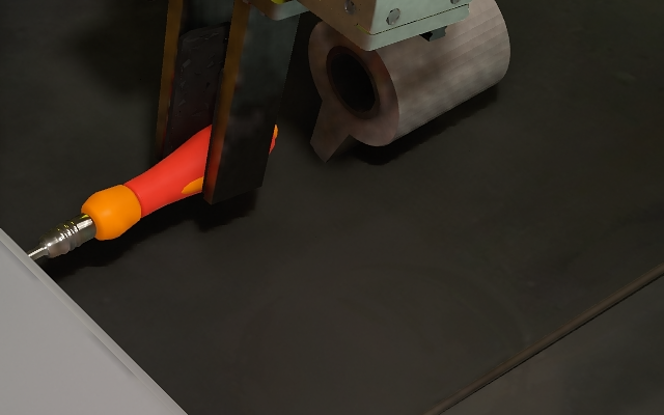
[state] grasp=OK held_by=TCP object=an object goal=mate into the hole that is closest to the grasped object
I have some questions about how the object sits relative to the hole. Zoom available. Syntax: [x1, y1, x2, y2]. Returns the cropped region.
[90, 0, 460, 370]
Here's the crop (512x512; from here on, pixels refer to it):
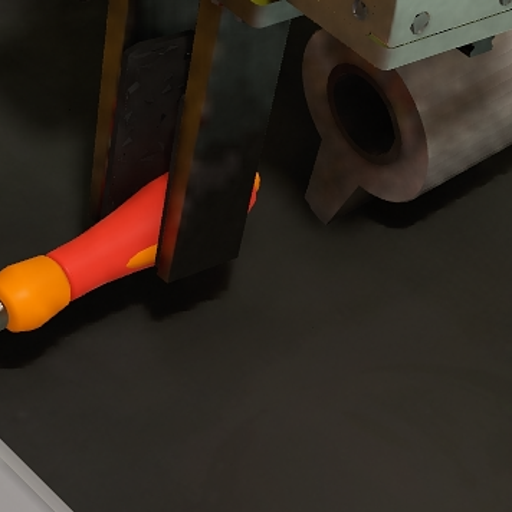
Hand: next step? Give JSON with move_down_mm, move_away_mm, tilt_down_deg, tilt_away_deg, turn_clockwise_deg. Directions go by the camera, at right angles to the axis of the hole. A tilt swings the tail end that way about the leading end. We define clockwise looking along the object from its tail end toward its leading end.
{"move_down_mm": 0.3, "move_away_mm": -4.2, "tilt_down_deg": 0, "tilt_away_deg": 0, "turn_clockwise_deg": 0}
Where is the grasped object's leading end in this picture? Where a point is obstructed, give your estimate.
[253, 172]
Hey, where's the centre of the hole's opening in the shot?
[364, 115]
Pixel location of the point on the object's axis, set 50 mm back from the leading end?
[98, 256]
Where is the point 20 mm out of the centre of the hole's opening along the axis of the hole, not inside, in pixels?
[305, 146]
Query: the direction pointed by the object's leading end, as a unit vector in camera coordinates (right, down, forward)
[0.76, -0.44, 0.48]
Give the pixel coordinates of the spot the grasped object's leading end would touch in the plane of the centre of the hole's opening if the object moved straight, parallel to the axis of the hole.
[356, 117]
